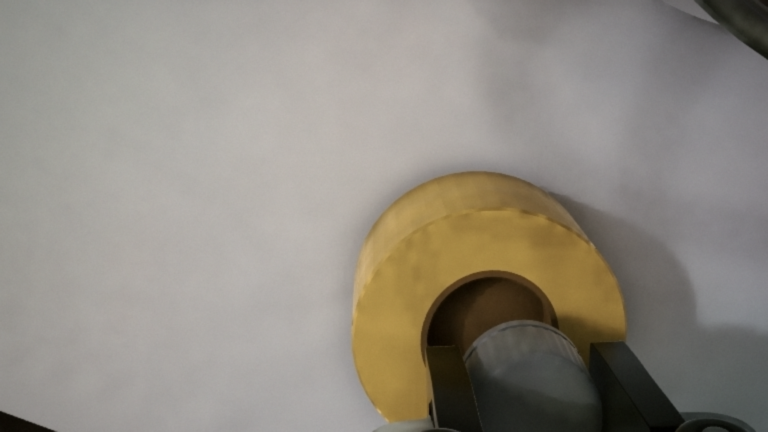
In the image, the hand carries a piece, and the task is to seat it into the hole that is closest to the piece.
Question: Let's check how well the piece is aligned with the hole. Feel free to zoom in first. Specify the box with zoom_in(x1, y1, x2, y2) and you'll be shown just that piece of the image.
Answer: zoom_in(460, 162, 730, 432)
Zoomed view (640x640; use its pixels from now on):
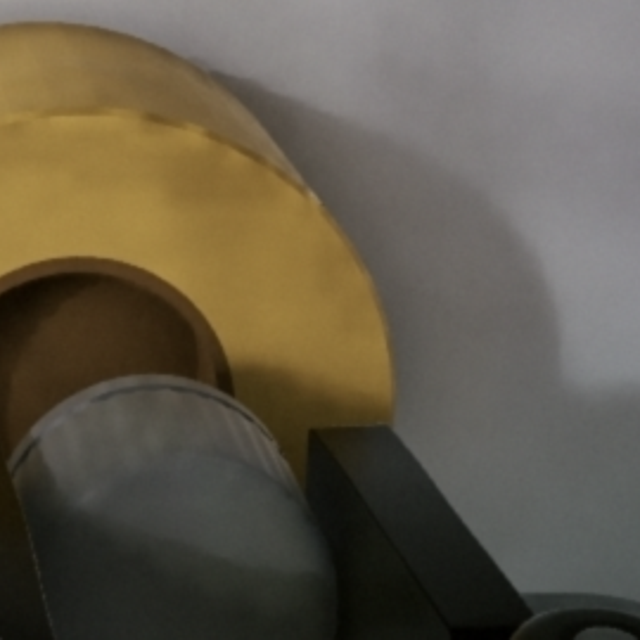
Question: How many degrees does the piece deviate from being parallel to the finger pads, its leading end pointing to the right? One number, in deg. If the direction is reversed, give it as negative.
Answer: 1
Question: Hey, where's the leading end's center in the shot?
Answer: (143, 531)
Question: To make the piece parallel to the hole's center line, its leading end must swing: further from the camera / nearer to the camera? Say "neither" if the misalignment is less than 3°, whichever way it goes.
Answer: nearer
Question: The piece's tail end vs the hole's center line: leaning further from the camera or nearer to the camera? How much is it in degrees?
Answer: 4° nearer
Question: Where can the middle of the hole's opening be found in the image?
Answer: (70, 422)
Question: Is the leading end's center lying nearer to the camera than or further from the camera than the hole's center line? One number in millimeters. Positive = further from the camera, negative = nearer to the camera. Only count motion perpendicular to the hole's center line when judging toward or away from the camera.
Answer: 4.4
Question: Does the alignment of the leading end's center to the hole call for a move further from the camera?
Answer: no
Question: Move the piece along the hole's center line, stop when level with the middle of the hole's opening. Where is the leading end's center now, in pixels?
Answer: (115, 452)
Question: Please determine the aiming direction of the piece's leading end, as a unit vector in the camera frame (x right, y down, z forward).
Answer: [0.00, -0.24, 0.97]
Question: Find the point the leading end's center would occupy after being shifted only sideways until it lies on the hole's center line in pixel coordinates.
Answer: (94, 499)
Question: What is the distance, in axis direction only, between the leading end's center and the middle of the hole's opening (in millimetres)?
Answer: 15.2
